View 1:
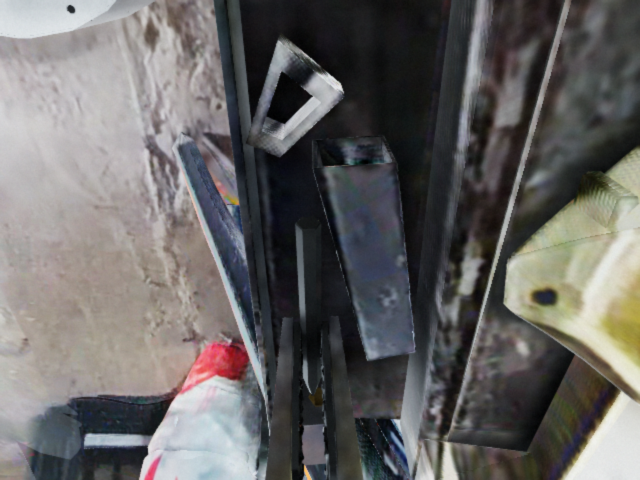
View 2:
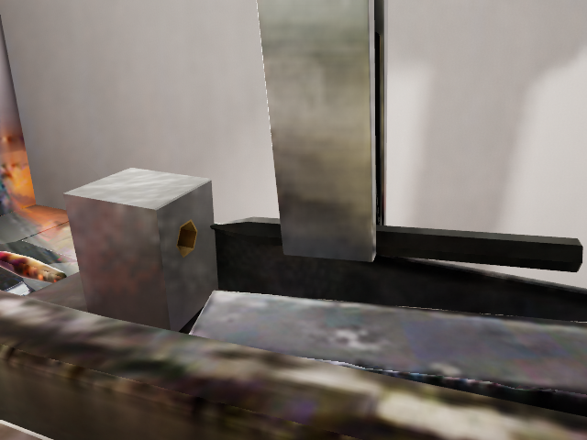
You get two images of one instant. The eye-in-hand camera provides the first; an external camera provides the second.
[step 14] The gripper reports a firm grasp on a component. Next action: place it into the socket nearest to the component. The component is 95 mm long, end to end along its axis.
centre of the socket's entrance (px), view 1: [320, 396]
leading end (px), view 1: [312, 395]
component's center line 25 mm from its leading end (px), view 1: [311, 362]
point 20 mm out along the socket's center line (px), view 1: [320, 367]
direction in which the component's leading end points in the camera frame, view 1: [0.00, 0.78, 0.63]
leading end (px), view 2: [210, 226]
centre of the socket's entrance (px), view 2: [187, 238]
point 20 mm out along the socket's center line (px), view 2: [246, 249]
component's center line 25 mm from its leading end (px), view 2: [287, 232]
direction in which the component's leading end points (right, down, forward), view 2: [-0.94, -0.06, 0.34]
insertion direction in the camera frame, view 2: [-0.94, -0.15, 0.32]
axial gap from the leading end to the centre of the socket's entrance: 6.1 mm
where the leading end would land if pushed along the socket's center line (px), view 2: [193, 223]
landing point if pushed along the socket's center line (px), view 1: [312, 403]
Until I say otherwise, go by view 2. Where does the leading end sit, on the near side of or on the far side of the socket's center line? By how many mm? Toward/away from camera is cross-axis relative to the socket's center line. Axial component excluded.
1.7 mm to the far side
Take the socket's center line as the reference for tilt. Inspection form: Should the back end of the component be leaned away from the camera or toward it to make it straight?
The back end should be leaned 2° away from the camera.
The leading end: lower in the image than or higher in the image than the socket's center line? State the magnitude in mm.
4.8 mm higher
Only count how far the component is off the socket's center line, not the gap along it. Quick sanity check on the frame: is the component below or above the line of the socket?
Above
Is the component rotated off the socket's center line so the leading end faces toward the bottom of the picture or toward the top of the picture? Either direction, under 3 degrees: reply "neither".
down
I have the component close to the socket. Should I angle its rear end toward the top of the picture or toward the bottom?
Bottom
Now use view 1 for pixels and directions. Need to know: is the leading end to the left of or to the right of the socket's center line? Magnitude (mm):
3.6 mm left
